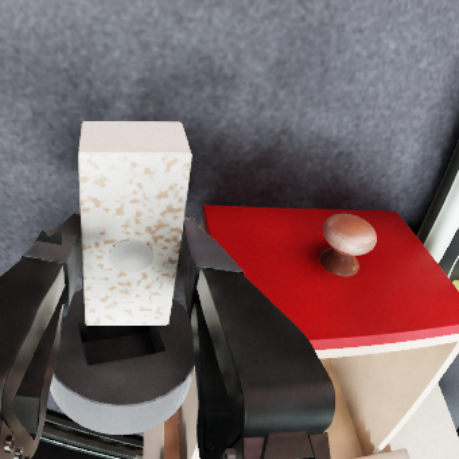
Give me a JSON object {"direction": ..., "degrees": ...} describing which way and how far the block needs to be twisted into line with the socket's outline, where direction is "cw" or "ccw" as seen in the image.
{"direction": "ccw", "degrees": 12.3}
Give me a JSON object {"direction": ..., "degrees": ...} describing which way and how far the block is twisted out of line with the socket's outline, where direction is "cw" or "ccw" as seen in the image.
{"direction": "cw", "degrees": 12.3}
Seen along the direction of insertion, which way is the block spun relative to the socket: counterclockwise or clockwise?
It's spun clockwise.
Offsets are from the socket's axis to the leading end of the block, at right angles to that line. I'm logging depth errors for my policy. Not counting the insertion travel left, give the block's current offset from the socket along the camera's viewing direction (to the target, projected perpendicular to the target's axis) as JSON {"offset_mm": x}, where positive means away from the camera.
{"offset_mm": -2.8}
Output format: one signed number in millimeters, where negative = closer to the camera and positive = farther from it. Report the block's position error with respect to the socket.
-2.8
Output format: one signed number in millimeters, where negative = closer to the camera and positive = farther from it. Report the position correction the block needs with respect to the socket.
2.8
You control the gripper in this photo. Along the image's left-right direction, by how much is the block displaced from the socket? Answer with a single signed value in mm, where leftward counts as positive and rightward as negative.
-1.7 mm
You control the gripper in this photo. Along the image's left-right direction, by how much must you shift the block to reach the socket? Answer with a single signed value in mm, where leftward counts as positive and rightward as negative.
+1.7 mm
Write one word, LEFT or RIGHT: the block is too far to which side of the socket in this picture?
RIGHT
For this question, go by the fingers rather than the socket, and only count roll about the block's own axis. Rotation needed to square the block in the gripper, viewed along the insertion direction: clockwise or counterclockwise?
Clockwise
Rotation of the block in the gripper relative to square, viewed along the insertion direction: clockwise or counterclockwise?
Counterclockwise
